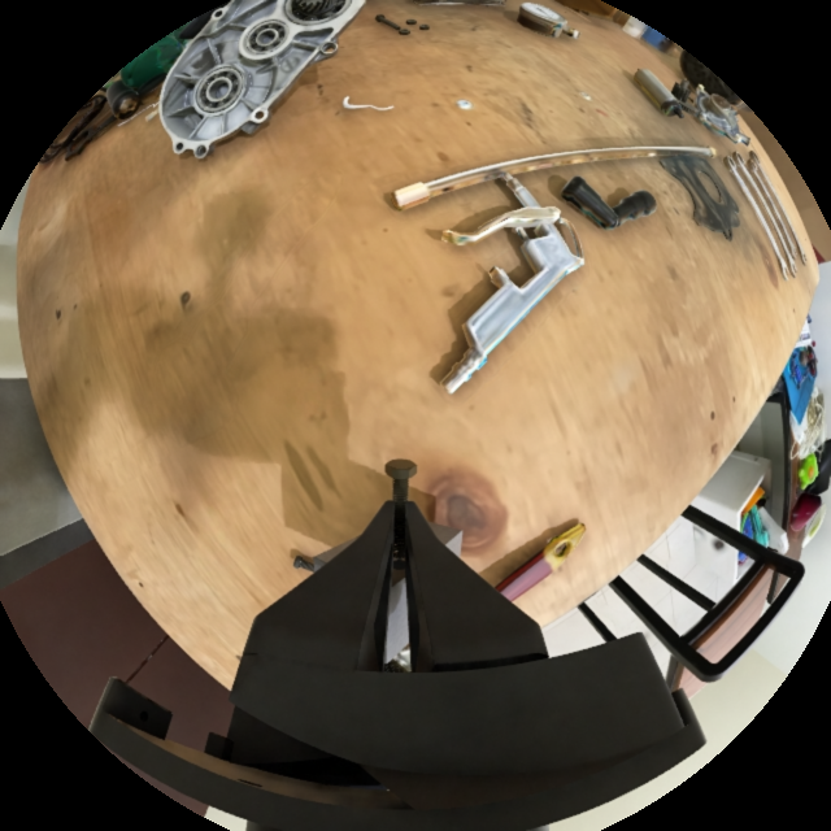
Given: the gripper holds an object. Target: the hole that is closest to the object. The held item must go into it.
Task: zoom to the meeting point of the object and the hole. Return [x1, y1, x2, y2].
[330, 480, 460, 610]
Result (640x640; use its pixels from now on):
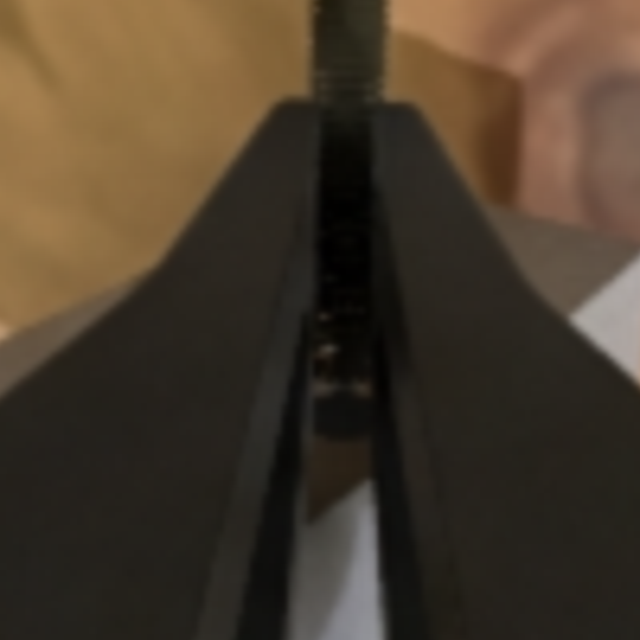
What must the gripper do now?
Swing the object's back end 9° to the far side, pivoting on its leading end. Move the object 0.2 cm to the near side. Then slide it straight in.
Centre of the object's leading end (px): (342, 370)
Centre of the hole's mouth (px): (343, 415)
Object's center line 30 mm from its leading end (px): (348, 53)
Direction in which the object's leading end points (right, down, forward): [-0.04, 0.97, 0.22]
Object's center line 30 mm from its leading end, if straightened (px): (352, 31)
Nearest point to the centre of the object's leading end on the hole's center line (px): (344, 380)
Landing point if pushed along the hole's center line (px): (341, 406)
